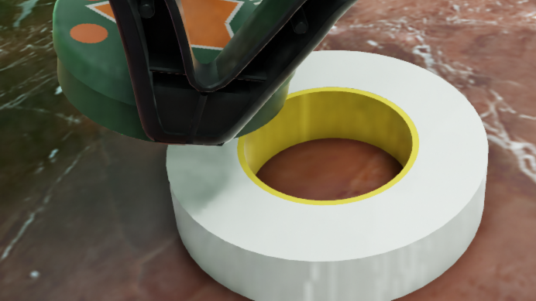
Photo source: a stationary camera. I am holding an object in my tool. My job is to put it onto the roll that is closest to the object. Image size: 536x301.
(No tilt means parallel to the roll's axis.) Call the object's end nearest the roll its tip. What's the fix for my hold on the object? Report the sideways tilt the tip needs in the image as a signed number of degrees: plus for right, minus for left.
12°
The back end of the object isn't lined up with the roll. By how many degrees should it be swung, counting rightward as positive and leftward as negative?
-12°
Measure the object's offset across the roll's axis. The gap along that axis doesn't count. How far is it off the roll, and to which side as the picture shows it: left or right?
30.9 mm to the left
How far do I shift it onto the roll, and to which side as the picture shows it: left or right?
30.9 mm to the right
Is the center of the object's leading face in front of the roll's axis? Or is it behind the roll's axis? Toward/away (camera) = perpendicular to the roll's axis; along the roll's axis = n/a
In front
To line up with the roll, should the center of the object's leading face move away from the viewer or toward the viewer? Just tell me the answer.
Away
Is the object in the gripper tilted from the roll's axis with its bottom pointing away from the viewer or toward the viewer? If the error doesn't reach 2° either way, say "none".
none
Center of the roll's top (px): (328, 141)
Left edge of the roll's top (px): (165, 159)
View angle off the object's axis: 55°
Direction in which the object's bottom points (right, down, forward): [-0.22, 0.82, 0.53]
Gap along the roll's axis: 22.8 mm
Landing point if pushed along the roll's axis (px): (189, 161)
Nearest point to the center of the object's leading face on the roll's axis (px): (325, 59)
